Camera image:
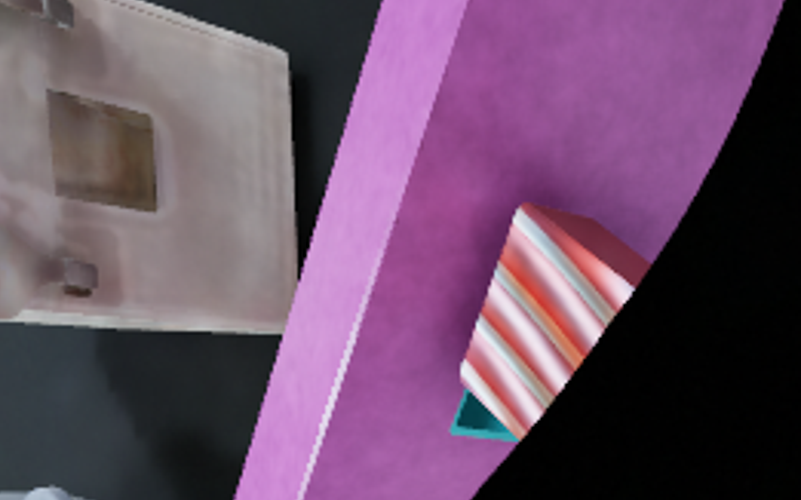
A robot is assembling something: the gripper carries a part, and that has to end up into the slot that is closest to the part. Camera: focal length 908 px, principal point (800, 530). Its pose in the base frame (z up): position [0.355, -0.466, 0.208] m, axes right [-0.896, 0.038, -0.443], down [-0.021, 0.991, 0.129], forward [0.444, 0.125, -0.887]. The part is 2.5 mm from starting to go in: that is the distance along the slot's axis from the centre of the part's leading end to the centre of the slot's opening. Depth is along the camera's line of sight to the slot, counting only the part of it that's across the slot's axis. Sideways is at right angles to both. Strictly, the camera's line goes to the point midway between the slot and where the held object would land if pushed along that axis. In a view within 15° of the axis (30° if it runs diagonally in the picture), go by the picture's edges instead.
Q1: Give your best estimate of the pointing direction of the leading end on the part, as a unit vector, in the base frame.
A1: [0.81, -0.57, -0.13]

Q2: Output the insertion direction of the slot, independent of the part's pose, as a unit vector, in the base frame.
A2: [0.78, -0.56, -0.29]

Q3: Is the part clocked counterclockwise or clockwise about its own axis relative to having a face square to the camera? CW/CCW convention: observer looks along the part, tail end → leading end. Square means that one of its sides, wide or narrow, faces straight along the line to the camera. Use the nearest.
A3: Counterclockwise

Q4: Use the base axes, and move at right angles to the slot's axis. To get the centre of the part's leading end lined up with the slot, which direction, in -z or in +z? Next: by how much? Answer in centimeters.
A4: -z, 0.54 cm

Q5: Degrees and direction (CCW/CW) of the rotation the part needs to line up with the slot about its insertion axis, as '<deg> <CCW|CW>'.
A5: 2.0 CW

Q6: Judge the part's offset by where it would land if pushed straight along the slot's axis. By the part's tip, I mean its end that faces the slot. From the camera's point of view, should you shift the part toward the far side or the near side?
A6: The far side

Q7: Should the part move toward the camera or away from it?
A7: away

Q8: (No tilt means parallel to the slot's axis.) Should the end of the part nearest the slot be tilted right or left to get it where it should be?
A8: right

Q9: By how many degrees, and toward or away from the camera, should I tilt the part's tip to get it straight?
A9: 8.2 degrees, away from the camera.

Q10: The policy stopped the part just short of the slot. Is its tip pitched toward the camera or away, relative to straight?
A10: Its tip is pitched toward the camera.
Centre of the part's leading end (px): (521, 296)
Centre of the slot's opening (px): (526, 353)
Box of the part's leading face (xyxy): [454, 196, 589, 382]
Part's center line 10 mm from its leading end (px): (568, 337)
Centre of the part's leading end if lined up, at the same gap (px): (534, 362)
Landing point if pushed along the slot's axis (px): (513, 287)
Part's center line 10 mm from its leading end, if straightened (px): (557, 335)
